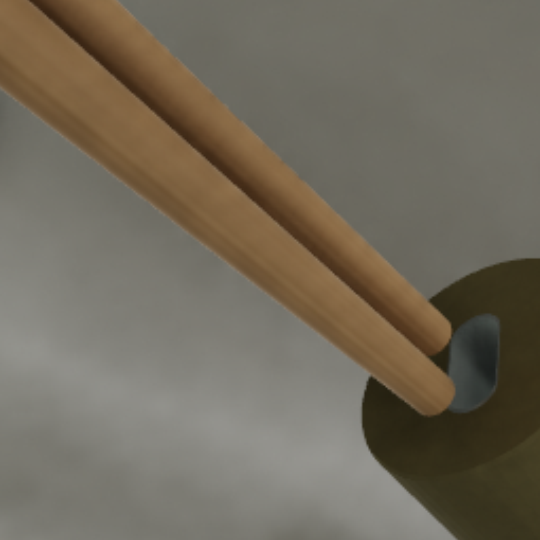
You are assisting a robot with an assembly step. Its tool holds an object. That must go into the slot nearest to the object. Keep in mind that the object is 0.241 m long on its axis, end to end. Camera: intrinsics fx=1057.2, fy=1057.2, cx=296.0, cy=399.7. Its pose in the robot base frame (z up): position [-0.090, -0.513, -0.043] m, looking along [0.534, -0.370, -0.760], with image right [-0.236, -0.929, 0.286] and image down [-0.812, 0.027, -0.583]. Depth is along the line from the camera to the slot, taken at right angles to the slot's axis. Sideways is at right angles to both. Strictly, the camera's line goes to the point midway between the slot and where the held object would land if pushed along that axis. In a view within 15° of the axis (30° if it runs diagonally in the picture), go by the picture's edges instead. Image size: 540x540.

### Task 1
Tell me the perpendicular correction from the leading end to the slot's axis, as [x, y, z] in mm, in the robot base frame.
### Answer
[4.5, -2.5, 0.7]
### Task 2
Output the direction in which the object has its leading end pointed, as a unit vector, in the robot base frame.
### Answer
[-0.12, -0.80, -0.59]
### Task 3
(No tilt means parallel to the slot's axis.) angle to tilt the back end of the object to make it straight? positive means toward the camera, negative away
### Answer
-11°
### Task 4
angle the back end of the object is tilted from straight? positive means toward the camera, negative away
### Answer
+11°
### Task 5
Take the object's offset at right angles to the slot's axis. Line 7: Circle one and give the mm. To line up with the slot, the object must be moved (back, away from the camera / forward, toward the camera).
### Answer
Back, away from the camera, 4.0 mm
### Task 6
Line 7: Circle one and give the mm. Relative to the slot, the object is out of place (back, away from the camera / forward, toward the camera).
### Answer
Forward, toward the camera, 4.0 mm
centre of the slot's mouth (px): [472, 362]
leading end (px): [438, 369]
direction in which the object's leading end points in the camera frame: [0.60, 0.42, 0.68]
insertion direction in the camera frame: [0.60, 0.58, 0.55]
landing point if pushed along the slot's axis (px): [464, 398]
